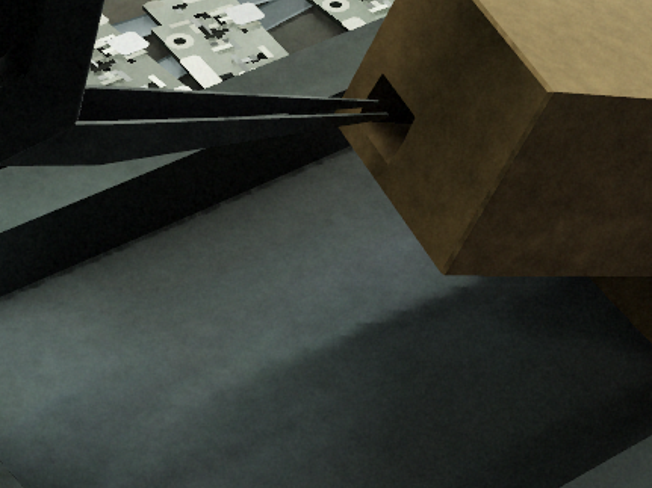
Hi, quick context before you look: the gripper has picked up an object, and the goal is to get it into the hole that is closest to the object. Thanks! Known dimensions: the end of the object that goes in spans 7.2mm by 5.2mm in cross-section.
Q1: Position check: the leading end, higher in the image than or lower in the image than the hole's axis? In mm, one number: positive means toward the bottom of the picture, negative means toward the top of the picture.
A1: -1.4
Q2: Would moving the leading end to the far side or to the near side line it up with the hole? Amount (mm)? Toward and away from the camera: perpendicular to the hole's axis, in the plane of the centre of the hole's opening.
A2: Far side, 0.6 mm
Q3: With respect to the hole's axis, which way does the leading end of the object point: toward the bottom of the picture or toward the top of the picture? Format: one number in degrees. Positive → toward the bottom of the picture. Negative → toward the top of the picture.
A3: -5.4
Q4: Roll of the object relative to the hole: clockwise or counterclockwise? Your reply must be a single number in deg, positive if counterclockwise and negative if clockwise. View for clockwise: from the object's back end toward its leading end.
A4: -1.1
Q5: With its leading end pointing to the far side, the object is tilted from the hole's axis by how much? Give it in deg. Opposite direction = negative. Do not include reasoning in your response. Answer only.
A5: -4.0
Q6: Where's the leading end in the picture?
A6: (382, 109)
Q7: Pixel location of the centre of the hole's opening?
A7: (385, 118)
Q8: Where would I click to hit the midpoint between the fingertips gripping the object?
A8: (14, 117)
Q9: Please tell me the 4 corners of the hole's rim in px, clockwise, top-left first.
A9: (381, 71), (416, 118), (389, 166), (355, 119)
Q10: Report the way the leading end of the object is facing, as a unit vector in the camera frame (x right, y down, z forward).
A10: [0.86, -0.05, 0.51]
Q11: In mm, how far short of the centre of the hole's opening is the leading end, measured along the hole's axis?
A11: 1.1 mm
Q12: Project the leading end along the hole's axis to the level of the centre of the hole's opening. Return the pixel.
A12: (388, 109)
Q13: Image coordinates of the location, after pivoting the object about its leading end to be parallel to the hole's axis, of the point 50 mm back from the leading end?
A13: (106, 92)
